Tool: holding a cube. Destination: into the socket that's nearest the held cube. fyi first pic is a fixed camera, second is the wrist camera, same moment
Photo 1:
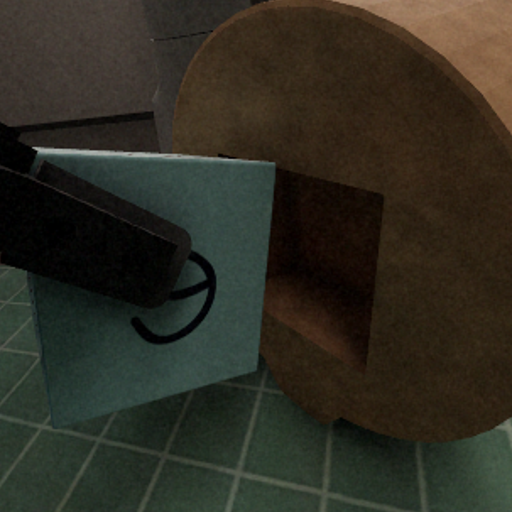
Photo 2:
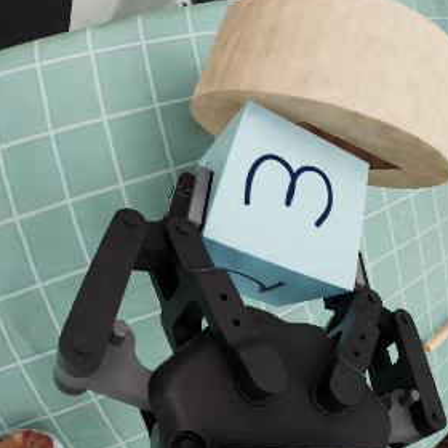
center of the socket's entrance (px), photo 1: (290, 262)
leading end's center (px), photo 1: (215, 251)
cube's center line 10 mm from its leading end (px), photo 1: (192, 253)
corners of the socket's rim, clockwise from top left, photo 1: (217, 153), (384, 194), (365, 375), (242, 296)
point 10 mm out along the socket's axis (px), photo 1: (270, 274)
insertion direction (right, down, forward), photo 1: [0.77, -0.48, 0.42]
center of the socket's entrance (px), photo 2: (318, 151)
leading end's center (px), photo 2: (277, 162)
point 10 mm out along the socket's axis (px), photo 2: (314, 167)
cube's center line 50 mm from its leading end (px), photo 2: (255, 248)
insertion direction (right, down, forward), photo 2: [0.26, -0.94, 0.21]
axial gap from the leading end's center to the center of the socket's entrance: 15.4 mm
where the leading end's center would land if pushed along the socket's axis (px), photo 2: (285, 135)
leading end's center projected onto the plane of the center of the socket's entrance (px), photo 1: (245, 235)

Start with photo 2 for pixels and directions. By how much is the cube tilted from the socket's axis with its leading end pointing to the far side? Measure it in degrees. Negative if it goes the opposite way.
21.0

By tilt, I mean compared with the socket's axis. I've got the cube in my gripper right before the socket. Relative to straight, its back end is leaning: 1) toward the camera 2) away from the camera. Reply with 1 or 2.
1

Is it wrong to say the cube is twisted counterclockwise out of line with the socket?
No

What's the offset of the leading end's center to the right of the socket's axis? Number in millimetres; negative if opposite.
-20.1

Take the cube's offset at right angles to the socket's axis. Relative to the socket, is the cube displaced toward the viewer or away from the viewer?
Toward the viewer

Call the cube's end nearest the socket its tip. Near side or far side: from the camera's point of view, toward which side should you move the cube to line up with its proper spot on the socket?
Far side
